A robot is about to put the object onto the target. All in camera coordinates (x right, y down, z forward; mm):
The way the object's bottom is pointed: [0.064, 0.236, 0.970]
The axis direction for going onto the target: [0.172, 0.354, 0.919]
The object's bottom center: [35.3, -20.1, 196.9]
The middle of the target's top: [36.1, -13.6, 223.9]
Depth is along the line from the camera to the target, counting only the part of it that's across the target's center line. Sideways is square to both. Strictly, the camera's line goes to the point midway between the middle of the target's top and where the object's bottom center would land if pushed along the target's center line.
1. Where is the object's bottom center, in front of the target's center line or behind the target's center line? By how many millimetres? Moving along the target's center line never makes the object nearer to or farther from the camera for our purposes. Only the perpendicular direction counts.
3.4 mm in front

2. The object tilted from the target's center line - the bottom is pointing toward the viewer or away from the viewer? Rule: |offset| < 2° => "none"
Away

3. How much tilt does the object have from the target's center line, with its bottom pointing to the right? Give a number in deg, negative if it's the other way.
-6

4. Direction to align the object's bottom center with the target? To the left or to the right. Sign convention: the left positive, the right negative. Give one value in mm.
4.0
